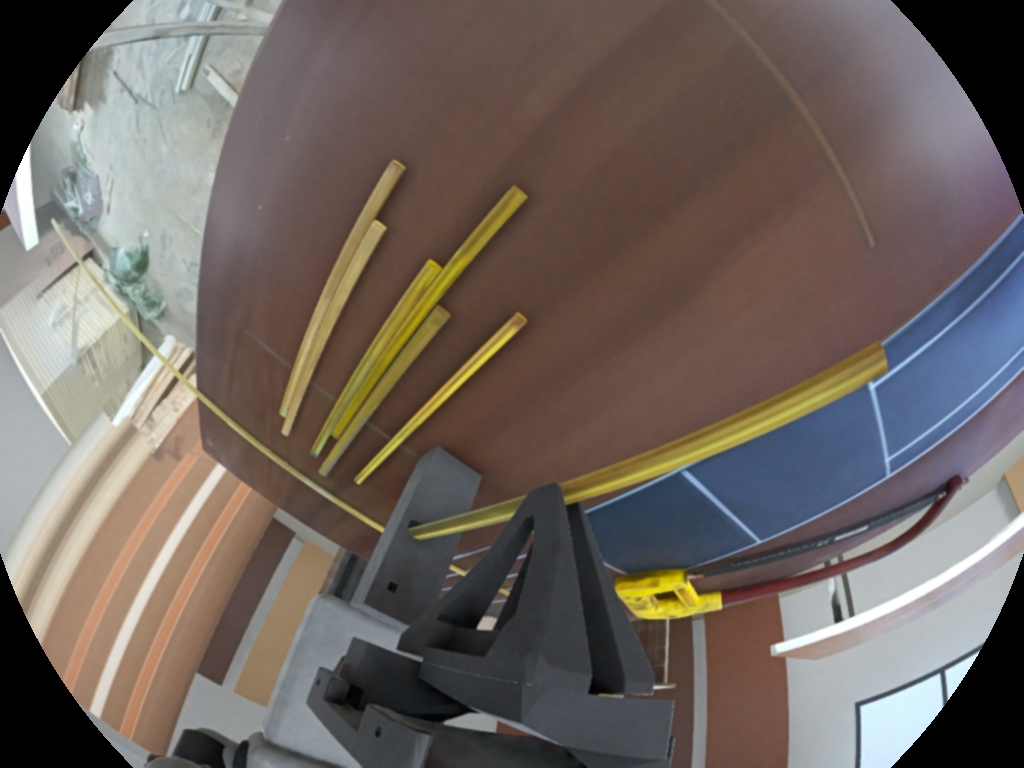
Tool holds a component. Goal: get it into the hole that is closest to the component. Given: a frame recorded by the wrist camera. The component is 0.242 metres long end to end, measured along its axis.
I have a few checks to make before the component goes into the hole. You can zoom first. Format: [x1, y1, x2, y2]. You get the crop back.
[360, 490, 460, 590]
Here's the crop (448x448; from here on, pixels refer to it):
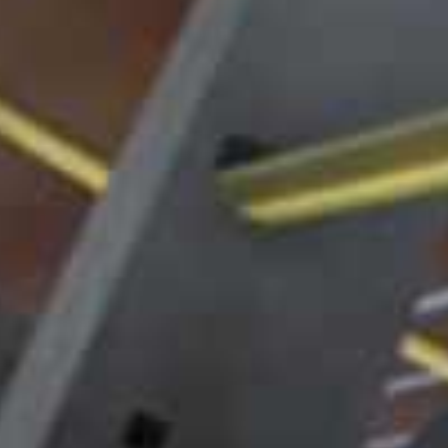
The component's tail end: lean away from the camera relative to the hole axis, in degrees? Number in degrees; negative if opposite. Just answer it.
-2
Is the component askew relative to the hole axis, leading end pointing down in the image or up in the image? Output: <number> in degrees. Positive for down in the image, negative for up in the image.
-6
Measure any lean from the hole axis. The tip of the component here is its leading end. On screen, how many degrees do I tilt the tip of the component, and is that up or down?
6°, down
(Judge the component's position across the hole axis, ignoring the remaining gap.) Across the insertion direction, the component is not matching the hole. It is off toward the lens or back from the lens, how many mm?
Toward the lens, 4.8 mm.
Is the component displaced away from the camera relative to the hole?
No
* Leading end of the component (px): (246, 197)
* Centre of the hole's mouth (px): (258, 169)
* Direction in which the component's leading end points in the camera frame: [-0.65, 0.42, 0.63]
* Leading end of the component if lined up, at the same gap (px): (263, 167)
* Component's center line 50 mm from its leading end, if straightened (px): (428, 110)
